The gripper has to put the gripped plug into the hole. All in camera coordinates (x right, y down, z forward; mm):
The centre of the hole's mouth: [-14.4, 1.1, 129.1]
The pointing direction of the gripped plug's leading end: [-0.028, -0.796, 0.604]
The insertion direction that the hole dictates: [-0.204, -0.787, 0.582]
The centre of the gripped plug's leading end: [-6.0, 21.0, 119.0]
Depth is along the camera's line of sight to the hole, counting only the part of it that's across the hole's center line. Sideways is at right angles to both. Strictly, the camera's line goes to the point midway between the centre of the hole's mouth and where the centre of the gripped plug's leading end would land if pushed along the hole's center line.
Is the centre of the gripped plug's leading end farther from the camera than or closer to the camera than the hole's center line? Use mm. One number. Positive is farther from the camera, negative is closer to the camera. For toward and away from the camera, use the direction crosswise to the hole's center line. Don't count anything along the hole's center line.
3.8
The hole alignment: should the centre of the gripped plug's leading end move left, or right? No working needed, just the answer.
left
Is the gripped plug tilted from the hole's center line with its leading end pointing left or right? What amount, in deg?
right, 10°
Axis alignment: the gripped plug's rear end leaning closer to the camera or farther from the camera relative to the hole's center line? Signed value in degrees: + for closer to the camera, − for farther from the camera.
1
